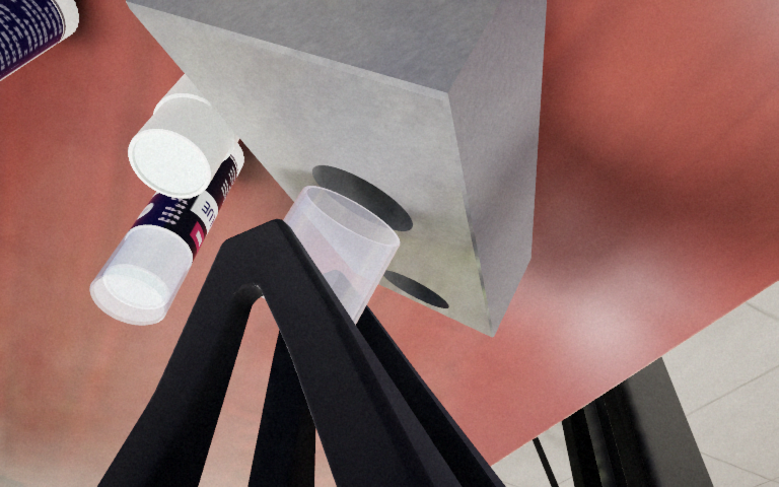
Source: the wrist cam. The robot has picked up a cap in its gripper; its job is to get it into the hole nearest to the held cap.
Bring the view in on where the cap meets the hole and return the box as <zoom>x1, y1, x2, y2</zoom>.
<zoom>250, 110, 430, 290</zoom>
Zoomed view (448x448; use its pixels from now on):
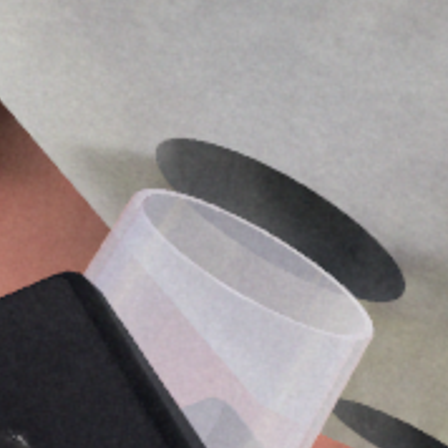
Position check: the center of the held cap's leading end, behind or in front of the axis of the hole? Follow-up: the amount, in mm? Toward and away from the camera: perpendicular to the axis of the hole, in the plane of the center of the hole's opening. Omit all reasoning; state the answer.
behind, 2 mm
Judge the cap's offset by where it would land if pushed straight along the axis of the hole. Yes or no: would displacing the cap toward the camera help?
Yes
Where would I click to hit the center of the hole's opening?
[279, 224]
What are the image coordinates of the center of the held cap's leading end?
[253, 267]
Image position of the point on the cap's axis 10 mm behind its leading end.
[198, 361]
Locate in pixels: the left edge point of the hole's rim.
[155, 150]
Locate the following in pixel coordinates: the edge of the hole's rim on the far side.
[260, 257]
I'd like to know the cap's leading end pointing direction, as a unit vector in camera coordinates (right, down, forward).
[0.47, -0.85, 0.24]
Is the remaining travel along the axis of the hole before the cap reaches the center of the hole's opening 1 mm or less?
no
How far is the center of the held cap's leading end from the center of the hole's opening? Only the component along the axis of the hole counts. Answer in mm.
4 mm
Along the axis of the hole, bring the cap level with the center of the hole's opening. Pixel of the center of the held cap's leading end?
[276, 229]
